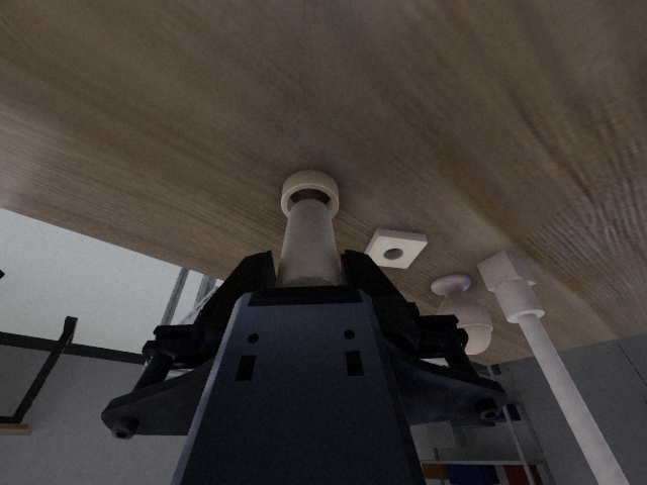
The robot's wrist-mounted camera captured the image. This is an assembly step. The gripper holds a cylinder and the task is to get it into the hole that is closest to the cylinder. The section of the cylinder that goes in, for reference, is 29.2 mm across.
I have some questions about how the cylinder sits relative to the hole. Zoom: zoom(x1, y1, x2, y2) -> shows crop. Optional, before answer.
zoom(220, 140, 470, 390)
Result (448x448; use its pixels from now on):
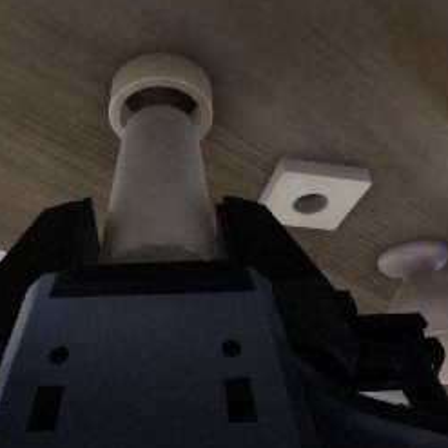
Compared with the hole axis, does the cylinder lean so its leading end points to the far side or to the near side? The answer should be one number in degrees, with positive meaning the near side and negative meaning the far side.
-24
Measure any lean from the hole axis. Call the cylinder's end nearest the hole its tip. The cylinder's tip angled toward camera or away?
away
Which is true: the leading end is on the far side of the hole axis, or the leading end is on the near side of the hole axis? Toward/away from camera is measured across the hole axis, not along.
Far side
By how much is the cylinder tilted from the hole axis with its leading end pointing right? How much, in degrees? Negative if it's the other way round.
-1
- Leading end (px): (160, 140)
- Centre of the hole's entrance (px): (160, 119)
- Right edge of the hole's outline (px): (202, 120)
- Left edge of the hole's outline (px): (118, 117)
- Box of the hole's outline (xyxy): [118, 87, 202, 147]
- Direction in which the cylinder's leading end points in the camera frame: [-0.04, -0.46, 0.89]
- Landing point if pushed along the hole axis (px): (161, 124)
